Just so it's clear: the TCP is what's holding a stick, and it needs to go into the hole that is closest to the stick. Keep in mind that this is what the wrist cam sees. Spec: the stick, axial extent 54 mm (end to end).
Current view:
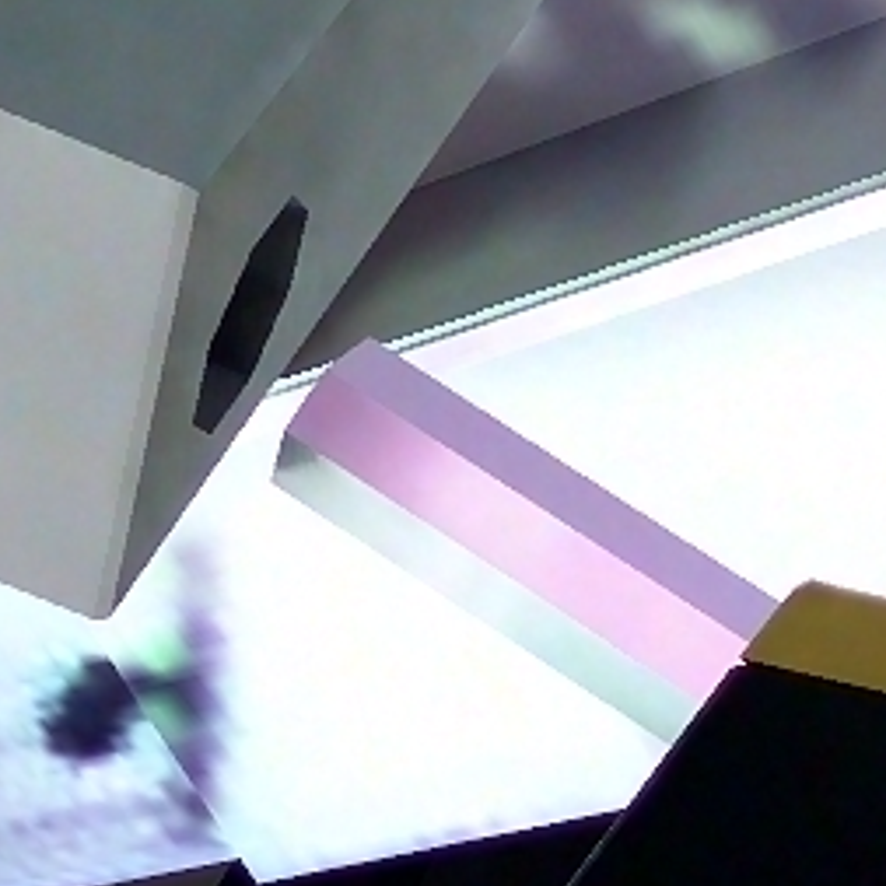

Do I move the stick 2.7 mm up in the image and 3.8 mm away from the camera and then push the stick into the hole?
No. That move goes the wrong way. Swing the stick's tail end 10° up in the image and 11° away from the camera, pivoting on its leading end. Shift the stick 2.7 mm up in the image and 3.8 mm toward the camera. Then push it straight in.
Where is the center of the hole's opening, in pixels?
(251, 316)
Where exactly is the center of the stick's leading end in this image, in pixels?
(330, 416)
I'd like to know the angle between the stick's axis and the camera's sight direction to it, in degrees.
70°
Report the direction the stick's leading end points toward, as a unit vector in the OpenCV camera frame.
[-0.84, -0.52, 0.18]
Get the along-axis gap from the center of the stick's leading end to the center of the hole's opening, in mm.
4.0 mm
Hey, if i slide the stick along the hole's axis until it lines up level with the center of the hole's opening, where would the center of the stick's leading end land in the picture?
(243, 381)
